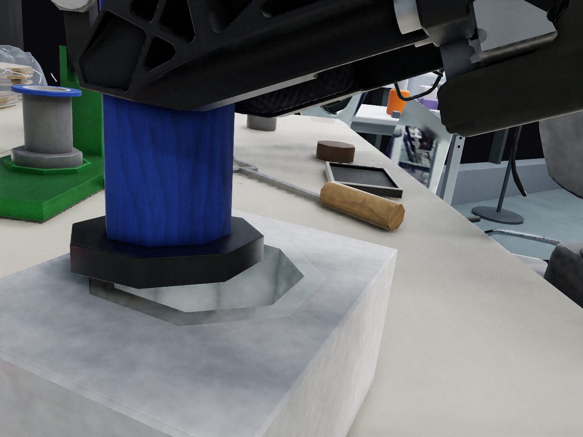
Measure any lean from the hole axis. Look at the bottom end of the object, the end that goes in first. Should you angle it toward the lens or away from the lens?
away
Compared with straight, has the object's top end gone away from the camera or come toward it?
Away
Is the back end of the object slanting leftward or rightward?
It slants leftward.
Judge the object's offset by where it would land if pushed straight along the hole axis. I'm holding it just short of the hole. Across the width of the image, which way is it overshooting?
To the left.
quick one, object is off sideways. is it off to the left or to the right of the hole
to the left
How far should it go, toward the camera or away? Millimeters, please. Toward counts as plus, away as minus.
-1.7 mm
